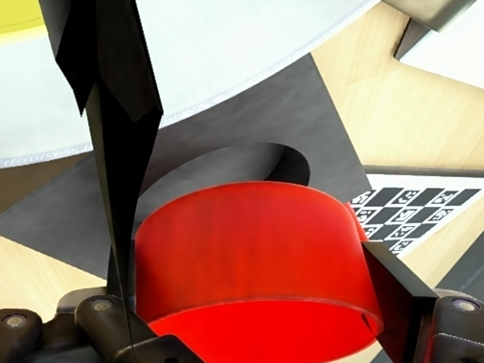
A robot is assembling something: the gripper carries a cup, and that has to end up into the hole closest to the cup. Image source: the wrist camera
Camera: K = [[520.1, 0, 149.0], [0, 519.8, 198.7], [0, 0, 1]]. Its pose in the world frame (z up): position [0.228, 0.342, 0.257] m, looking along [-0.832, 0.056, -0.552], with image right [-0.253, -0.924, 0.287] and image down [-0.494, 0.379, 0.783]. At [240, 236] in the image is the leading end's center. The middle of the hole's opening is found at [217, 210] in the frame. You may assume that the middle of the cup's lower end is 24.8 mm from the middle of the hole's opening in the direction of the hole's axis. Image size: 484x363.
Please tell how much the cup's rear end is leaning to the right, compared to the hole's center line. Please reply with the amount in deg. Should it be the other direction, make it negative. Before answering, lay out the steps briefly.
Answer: Leading end at [240, 236]
30 mm back along its center line: [250, 325]
If it were straight, that would be at [279, 319]
The difference has a component of 28.5 px to the left
At about 3.37 px/mm, that's 28.5 / 3.37 = 8.5 mm
Its rear end leans asin(8.5 / 30) = 16° that way, so its leading end points to the right
Answer: -16
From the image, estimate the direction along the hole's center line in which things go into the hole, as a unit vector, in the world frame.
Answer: [0.00, 0.00, -1.00]
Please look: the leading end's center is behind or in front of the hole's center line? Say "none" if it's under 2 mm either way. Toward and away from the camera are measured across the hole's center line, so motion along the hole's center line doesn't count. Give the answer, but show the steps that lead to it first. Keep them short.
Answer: Leading end at [240, 236], hole at [217, 210]
Gap along the axis ≈ 24.8 mm
Pushed straight in, it lands at [214, 179]
Its miss has a component of 30.0 px toward the viewer
Scale that way ≈ 1.38 px/mm
Offset = 30.0 / 1.38 = 21.7 mm
Answer: In front
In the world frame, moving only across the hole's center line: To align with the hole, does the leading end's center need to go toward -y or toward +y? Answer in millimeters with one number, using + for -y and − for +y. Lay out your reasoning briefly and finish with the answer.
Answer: Move to the right ≈ -3.6 mm, along [0.07, -1.00, 0.00]
Move away from the viewer ≈ 21.7 mm, along [-1.00, -0.07, 0.00]
y: -3.6 × -1.0 + 21.7 × -0.07 = 2.1 mm
Answer: -2.1
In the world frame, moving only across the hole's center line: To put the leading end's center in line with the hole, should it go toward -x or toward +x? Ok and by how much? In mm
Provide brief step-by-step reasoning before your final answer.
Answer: Move to the right ≈ -3.6 mm, along [0.07, -1.00, 0.00]
Move away from the viewer ≈ 21.7 mm, along [-1.00, -0.07, 0.00]
x: -3.6 × 0.07 + 21.7 × -1.0 = -22.0 mm
Answer: 22.0 mm -x
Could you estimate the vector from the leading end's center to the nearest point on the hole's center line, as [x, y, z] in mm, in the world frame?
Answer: [-21.9, 1.9, 0.0]
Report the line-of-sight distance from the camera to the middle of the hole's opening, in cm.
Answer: 20.6 cm
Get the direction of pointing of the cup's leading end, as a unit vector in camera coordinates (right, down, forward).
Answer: [-0.01, -0.85, 0.53]
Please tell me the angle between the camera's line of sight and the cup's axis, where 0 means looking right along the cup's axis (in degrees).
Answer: 62
